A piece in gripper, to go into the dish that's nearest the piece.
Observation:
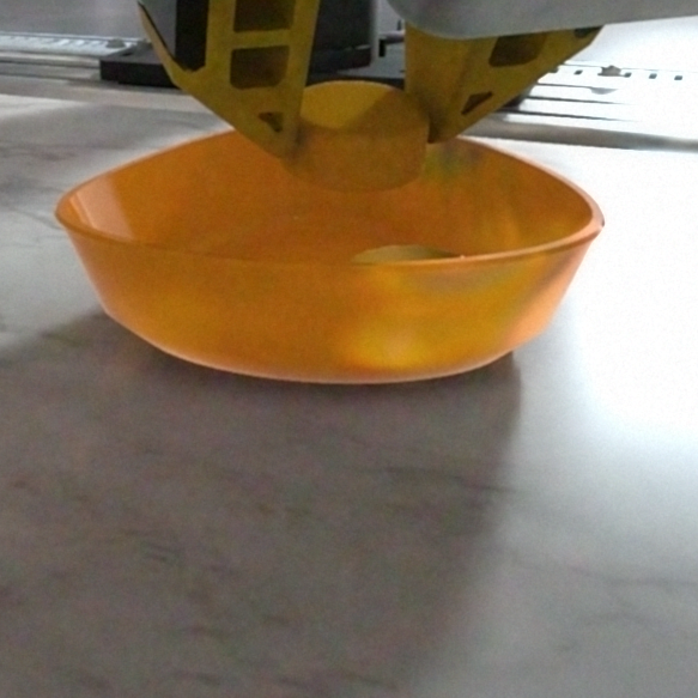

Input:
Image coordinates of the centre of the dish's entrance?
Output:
[321, 182]

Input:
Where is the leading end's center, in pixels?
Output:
[351, 159]

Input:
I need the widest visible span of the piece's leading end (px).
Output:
146 px

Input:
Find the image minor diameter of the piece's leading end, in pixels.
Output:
63 px

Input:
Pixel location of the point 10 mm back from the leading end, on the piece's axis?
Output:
[354, 115]

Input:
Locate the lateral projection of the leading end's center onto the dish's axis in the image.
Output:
[322, 153]

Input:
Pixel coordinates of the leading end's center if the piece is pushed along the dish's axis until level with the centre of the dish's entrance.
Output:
[350, 189]

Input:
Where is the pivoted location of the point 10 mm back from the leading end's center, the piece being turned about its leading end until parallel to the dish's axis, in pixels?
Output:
[352, 112]

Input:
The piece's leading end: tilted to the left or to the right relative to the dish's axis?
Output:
Left

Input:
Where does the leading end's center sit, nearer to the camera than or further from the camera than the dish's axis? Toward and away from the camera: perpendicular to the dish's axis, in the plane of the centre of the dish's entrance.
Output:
Nearer

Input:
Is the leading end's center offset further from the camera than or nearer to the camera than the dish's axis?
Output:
Nearer

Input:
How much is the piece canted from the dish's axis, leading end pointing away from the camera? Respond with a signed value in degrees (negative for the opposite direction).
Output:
10

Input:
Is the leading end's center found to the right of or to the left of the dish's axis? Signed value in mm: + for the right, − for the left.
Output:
6

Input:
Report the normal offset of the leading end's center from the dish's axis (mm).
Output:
7 mm
